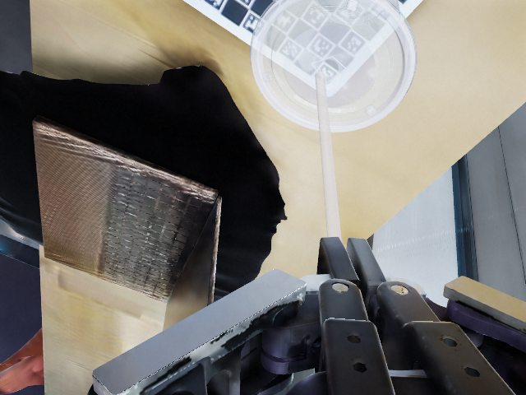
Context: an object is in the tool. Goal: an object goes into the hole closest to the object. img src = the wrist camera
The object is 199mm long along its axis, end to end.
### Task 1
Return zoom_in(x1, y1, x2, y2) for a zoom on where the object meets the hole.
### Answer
zoom_in(280, 20, 380, 120)
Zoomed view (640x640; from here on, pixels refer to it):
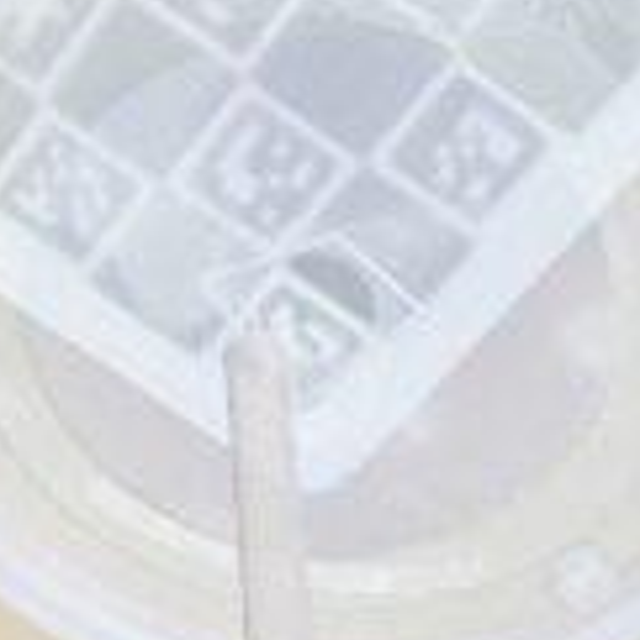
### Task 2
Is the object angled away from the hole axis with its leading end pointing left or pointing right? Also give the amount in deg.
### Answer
left, 11°
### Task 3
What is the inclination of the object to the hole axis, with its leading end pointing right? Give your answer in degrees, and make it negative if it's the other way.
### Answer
-11
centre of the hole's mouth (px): (301, 318)
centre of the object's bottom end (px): (254, 356)
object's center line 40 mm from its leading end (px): (278, 621)
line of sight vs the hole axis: 32°
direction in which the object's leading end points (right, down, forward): [0.04, -0.75, 0.66]
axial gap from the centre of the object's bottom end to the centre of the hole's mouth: 6.4 mm
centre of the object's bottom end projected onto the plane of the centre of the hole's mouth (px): (264, 319)
